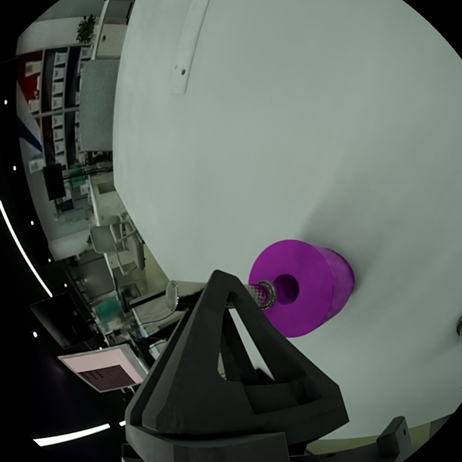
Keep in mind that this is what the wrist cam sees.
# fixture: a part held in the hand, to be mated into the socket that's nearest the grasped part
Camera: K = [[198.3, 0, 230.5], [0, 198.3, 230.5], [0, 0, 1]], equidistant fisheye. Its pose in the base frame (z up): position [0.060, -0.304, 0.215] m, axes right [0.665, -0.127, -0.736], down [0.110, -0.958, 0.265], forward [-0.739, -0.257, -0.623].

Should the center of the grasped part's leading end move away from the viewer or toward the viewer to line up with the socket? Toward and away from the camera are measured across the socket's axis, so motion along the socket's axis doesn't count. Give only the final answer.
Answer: toward
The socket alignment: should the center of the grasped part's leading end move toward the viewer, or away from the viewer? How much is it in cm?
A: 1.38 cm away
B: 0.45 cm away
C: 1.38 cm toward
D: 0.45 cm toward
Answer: D
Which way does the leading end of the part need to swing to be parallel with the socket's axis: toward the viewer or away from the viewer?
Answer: away
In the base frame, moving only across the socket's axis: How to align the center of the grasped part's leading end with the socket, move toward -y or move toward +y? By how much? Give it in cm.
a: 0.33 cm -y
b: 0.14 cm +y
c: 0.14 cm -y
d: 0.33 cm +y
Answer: d
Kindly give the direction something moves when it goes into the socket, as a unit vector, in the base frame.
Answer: [0.00, -0.43, -0.90]
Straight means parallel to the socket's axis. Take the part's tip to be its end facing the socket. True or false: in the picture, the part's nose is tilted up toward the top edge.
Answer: False
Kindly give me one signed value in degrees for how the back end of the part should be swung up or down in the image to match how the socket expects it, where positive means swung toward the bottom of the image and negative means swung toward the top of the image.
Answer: +2.5°
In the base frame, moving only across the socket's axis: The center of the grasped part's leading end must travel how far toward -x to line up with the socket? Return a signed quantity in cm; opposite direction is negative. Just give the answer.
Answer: -0.33
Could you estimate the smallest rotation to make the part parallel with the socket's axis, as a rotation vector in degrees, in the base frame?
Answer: [1, 4, -2]
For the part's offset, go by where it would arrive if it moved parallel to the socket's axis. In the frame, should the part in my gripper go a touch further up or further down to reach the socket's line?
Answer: up
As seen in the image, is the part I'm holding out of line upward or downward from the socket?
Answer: downward
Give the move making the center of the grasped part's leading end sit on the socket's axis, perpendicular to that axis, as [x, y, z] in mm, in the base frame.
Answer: [3.3, 3.3, -1.6]
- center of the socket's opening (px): (285, 289)
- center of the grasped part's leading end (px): (265, 294)
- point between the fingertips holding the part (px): (217, 283)
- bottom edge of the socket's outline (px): (286, 304)
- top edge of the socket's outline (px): (283, 273)
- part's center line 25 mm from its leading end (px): (237, 296)
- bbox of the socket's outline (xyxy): [272, 273, 299, 305]
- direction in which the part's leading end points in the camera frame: [0.76, 0.19, 0.62]
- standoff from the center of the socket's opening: 1.76 cm
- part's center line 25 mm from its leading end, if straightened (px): (239, 298)
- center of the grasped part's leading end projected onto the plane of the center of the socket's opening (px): (280, 292)
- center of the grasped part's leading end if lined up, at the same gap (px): (271, 291)
